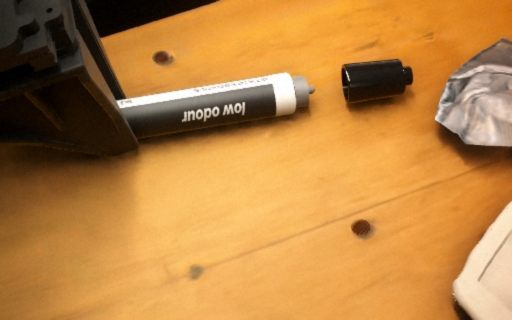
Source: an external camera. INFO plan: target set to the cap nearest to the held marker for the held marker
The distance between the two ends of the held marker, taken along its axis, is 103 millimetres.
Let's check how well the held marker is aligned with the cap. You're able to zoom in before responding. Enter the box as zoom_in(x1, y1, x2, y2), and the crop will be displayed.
zoom_in(190, 0, 360, 170)
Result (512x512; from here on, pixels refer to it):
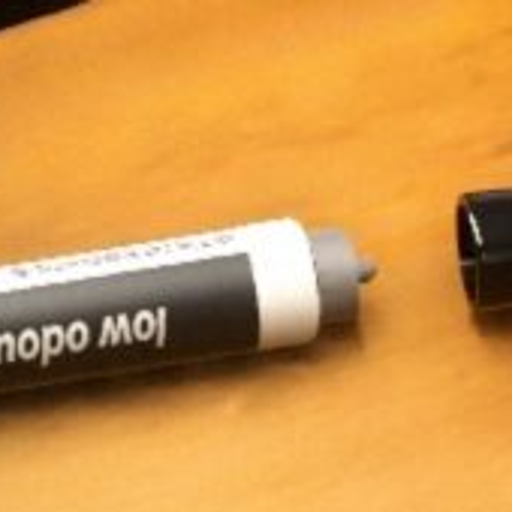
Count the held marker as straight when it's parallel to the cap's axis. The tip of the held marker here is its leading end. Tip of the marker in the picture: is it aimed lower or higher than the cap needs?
higher
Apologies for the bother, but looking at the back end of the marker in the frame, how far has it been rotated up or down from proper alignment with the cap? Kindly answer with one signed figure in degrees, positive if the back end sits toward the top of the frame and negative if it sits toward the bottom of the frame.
-2°
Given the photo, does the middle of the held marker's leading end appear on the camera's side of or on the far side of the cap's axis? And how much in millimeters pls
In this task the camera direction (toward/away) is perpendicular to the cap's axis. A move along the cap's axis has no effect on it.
Can't tell exactly from this view: probably between 1.0 mm to the camera's side and 11.0 mm to the far side. A closer look or another angle would help.
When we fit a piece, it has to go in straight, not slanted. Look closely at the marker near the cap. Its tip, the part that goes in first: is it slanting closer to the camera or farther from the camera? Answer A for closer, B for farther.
B
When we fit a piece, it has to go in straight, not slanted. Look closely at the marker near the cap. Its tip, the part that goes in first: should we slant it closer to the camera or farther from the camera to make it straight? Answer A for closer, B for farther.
A
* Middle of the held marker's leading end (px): (375, 268)
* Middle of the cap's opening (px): (467, 252)
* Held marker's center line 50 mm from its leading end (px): (38, 322)
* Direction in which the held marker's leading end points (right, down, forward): [0.97, -0.17, 0.16]
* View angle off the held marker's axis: 77 degrees
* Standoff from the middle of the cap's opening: 13.3 mm
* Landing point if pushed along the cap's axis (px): (466, 256)
